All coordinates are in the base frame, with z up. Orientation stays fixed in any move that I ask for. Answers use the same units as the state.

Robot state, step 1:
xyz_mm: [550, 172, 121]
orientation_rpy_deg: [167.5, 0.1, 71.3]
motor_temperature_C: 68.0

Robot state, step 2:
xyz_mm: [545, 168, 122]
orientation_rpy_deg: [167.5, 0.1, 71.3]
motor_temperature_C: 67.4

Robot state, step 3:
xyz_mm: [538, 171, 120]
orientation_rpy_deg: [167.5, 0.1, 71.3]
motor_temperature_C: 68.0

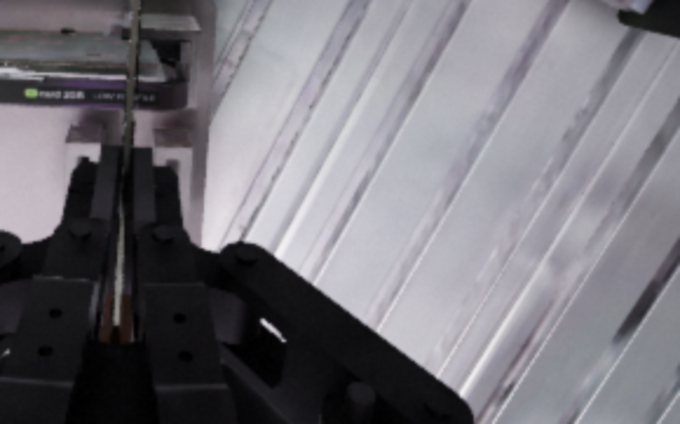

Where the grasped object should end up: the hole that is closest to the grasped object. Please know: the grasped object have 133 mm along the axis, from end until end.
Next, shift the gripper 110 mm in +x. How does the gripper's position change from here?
[110, 0, 0]
